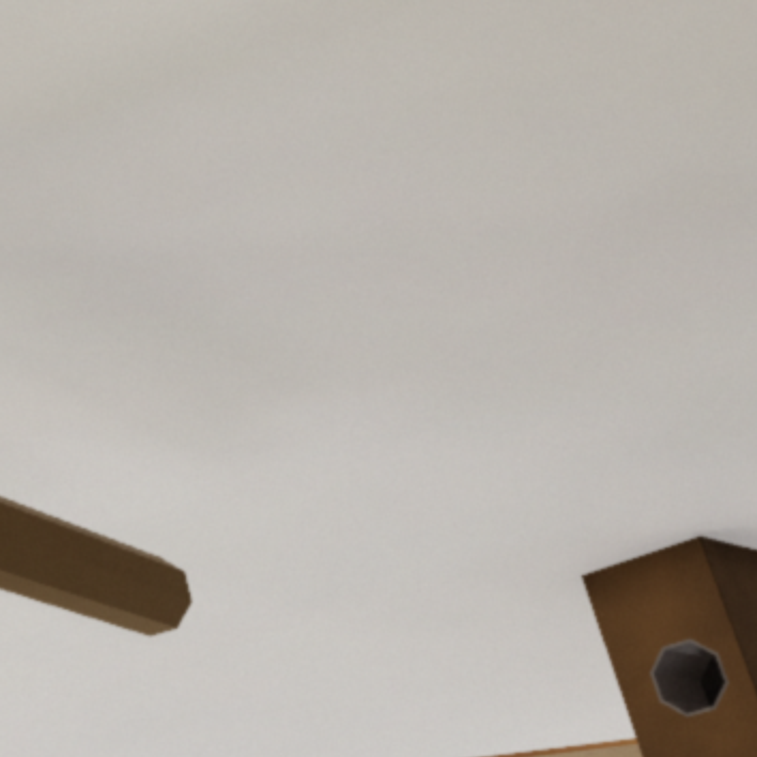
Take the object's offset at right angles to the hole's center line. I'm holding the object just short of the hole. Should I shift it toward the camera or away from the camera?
I should shift it toward the camera.

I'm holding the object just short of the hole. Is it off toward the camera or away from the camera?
It's off away from the camera.

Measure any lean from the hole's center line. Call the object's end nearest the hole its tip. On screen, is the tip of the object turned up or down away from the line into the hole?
down

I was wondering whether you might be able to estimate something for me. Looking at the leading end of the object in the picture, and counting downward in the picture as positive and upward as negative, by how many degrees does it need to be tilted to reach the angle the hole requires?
-5.1°

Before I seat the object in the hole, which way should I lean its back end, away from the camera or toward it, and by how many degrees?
Away from the camera, by 10.8 degrees.

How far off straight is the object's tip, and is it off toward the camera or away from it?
10.8°, away from the camera

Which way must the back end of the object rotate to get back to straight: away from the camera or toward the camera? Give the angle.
Away from the camera, 10.8°
